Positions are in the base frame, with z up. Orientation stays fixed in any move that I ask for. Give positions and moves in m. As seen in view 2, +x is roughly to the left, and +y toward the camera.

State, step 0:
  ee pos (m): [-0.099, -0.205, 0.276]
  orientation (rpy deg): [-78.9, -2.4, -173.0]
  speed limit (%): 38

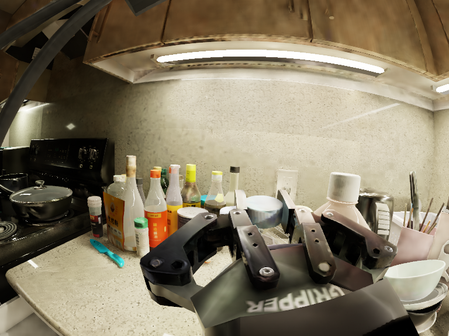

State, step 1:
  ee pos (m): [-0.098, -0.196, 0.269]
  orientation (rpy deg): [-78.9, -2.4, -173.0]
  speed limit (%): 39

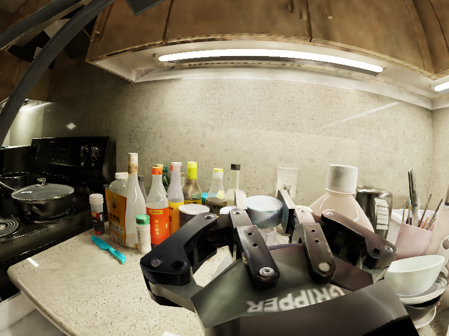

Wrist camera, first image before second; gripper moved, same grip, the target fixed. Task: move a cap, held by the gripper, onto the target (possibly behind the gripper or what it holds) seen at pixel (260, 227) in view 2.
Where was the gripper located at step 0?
[-0.099, -0.205, 0.276]
